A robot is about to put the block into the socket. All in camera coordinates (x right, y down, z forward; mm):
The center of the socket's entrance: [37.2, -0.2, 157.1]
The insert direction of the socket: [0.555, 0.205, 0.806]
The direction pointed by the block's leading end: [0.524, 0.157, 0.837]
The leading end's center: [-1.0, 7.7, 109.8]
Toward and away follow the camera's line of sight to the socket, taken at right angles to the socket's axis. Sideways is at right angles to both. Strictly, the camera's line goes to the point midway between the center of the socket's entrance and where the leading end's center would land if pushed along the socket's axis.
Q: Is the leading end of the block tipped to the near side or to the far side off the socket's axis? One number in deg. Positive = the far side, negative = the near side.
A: +3
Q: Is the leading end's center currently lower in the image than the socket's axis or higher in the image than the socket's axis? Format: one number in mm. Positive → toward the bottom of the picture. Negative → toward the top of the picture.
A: +20.5
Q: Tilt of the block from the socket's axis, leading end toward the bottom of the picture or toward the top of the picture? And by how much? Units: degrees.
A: up, 2°
